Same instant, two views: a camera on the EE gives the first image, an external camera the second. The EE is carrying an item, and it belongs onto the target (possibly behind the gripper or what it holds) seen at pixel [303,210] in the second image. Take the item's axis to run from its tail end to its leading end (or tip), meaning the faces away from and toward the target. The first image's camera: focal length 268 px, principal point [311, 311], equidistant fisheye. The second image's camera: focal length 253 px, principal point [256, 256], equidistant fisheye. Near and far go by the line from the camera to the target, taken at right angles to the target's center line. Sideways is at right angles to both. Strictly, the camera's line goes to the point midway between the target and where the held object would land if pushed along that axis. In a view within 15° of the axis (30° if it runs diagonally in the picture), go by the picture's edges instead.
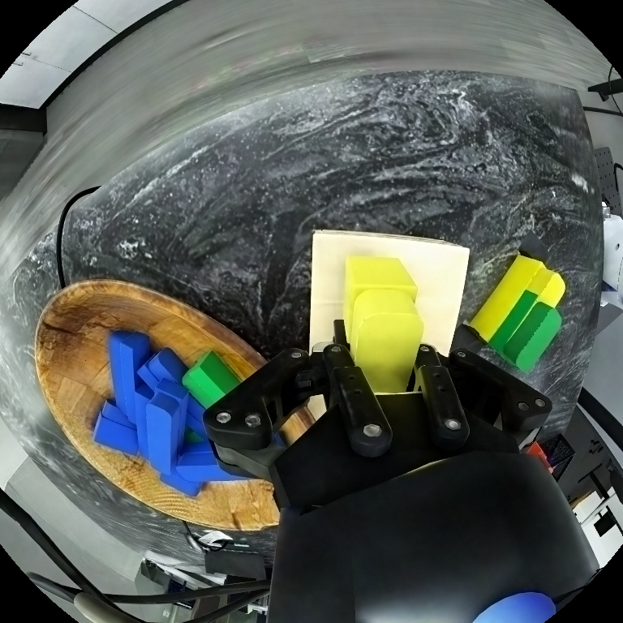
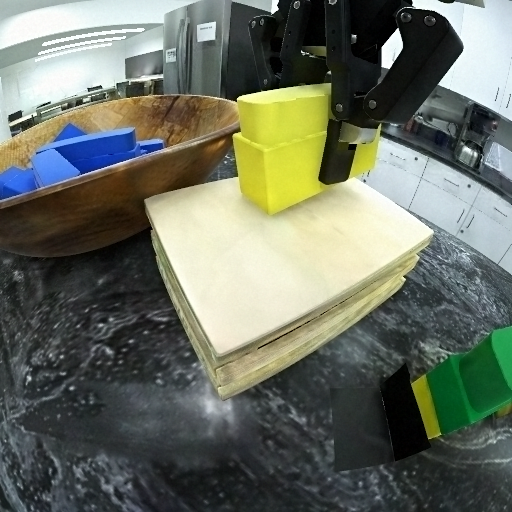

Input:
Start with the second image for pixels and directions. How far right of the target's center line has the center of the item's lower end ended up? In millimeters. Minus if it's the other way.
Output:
2.5
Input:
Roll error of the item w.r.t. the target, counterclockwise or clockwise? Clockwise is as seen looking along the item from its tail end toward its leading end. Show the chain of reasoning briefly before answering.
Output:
Across its leading end, its midline runs from [298, 168] to [331, 187]
Matched to the target, that would run from [299, 167] to [331, 187]
So it's rolled about 2° counterclockwise
Answer: counterclockwise
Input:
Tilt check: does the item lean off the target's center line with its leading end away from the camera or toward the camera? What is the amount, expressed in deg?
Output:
away, 8°
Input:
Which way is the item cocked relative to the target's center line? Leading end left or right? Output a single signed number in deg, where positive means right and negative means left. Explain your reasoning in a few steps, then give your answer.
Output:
Leading end at [314, 176]
50 mm back along its center line: [317, 103]
If it were straight, that would be at [329, 102]
The difference has a component of 11.7 px left
At about 1.75 px/mm, that's 11.7 / 1.75 = 6.7 mm
Its tail end leans asin(6.7 / 50) = 8° that way, so its leading end points right
Answer: 8
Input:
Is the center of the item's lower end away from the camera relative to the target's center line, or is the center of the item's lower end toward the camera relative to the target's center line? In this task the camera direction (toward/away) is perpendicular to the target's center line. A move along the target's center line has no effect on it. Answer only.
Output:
away
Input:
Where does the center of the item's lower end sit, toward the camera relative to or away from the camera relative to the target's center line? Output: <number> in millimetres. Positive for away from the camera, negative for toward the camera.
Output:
29.2
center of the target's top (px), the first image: [384, 349]
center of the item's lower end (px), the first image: [366, 325]
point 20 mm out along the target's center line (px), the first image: [390, 363]
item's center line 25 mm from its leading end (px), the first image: [371, 349]
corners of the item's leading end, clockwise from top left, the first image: [346, 255], [399, 257], [379, 376], [338, 376]
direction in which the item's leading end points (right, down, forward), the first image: [0.05, -0.52, 0.85]
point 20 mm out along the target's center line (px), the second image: [309, 179]
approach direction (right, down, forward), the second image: [-0.08, 0.74, 0.67]
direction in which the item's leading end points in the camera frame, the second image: [0.09, 0.67, 0.74]
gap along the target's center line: 10.4 mm
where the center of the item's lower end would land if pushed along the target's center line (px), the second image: [311, 190]
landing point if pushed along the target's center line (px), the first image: [363, 319]
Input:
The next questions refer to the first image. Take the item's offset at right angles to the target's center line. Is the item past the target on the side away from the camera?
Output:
No
